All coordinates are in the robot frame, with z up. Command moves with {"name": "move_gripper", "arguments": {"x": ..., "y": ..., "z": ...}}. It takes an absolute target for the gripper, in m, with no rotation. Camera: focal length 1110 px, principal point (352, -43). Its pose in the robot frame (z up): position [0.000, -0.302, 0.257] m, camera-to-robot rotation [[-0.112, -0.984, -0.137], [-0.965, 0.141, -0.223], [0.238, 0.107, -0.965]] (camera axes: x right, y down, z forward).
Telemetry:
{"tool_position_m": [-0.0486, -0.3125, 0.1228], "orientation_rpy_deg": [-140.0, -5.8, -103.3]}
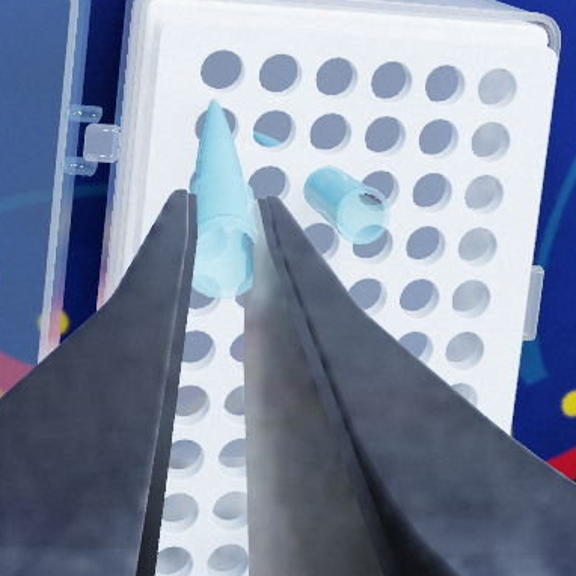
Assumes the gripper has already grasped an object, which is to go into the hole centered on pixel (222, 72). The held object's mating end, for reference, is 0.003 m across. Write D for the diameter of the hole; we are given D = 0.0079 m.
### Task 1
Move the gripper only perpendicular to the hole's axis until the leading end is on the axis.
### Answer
{"name": "move_gripper", "arguments": {"x": -0.0437, "y": -0.3149, "z": 0.1228}}
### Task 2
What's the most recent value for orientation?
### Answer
[-140.0, -5.8, -103.3]
